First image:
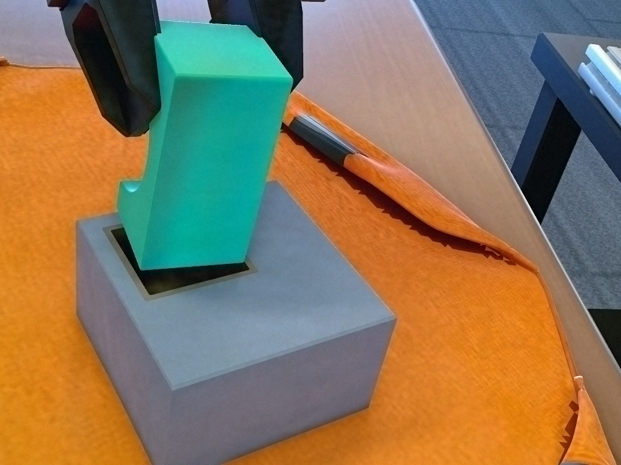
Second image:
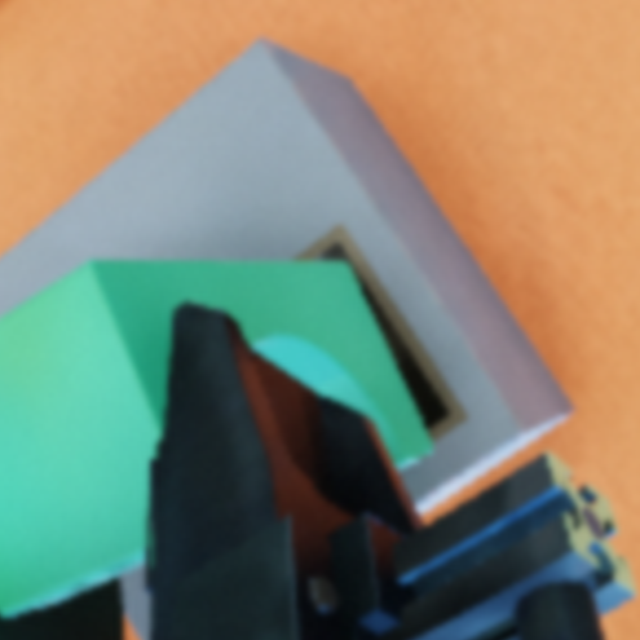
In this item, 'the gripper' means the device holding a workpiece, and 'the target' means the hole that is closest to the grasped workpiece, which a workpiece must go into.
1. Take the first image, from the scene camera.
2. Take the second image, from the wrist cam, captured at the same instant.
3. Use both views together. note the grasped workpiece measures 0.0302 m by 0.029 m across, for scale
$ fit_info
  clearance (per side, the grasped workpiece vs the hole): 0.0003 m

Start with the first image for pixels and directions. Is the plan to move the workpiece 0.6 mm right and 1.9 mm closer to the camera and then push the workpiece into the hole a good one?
No. Tilt the workpiece's rear end 5° left, pivoting on its leading end. Twist it 8° counterclockwise, as seen from its rear end. Then make that move, and push it straight in.
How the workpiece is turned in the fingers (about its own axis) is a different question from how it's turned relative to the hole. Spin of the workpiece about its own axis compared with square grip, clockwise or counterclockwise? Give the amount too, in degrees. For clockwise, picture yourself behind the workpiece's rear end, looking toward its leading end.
clockwise, 6°
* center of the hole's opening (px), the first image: (179, 249)
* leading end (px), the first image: (179, 235)
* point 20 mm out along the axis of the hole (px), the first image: (184, 194)
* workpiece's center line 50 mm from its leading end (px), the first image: (210, 83)
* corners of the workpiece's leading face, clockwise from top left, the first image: (115, 206), (212, 202), (244, 264), (140, 272)
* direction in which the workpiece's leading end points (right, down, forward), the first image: [-0.25, 0.78, 0.58]
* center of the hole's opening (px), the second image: (309, 387)
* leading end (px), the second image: (304, 401)
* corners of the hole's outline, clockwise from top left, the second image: (179, 360), (338, 240), (450, 414), (279, 529)
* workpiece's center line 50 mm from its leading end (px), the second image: (91, 441)
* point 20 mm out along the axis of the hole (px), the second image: (251, 395)
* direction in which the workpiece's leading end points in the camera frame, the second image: [0.59, 0.09, 0.80]
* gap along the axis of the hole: 3.9 mm
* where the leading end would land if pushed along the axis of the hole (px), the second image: (314, 400)
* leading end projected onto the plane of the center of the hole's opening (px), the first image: (178, 245)
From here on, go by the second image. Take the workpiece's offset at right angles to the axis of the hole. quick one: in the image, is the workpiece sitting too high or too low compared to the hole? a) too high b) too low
b
